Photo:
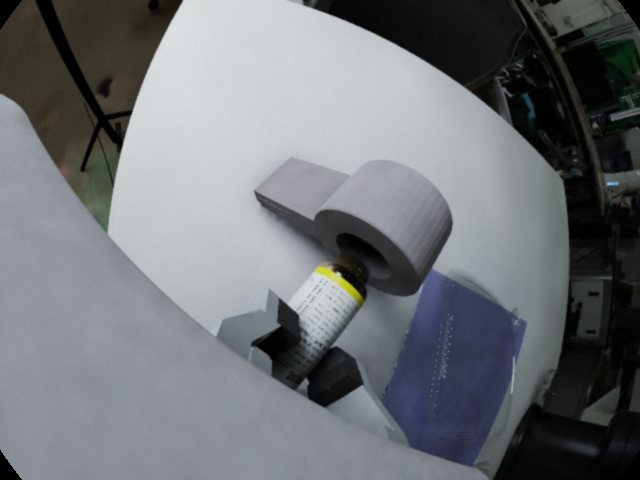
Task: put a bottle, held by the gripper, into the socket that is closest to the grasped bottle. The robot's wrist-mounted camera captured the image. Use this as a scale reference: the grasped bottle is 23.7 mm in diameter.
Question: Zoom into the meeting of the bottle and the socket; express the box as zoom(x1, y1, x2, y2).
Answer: zoom(210, 210, 410, 410)
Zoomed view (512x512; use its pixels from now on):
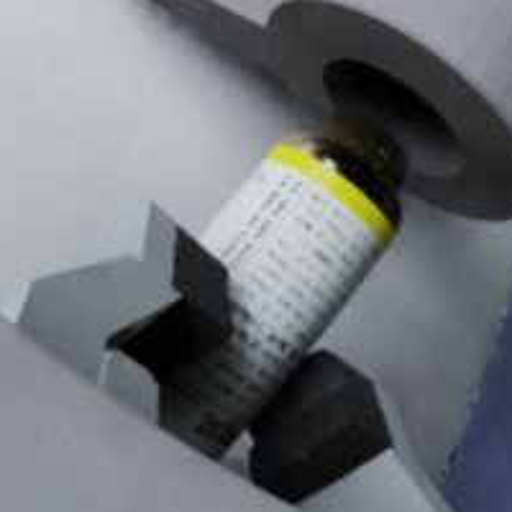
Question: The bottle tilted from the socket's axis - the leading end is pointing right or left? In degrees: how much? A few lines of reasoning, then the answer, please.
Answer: Leading end at (372, 143)
50 mm back along its center line: (172, 391)
If it were straight, that would be at (170, 390)
The difference has a component of 2.8 px right
At about 6.75 px/mm, that's 2.8 / 6.75 = 0.4 mm
Its rear end leans asin(0.4 / 50) = 0° that way
=> 0°
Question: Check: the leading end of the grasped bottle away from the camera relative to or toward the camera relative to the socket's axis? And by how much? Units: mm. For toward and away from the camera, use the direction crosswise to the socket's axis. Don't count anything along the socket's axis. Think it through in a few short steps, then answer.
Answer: Leading end at (372, 143), socket at (391, 120)
Gap along the axis ≈ 3.0 mm
Pushed straight in, it lands at (383, 129)
Its miss has a component of 12.2 px away from the camera
Scale that way ≈ 2.37 px/mm
Offset = 12.2 / 2.37 = 5.1 mm
=> away, 5.1 mm
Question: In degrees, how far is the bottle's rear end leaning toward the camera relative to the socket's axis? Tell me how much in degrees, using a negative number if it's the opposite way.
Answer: -1
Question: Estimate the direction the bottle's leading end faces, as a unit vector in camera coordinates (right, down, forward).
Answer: [0.62, -0.72, 0.33]
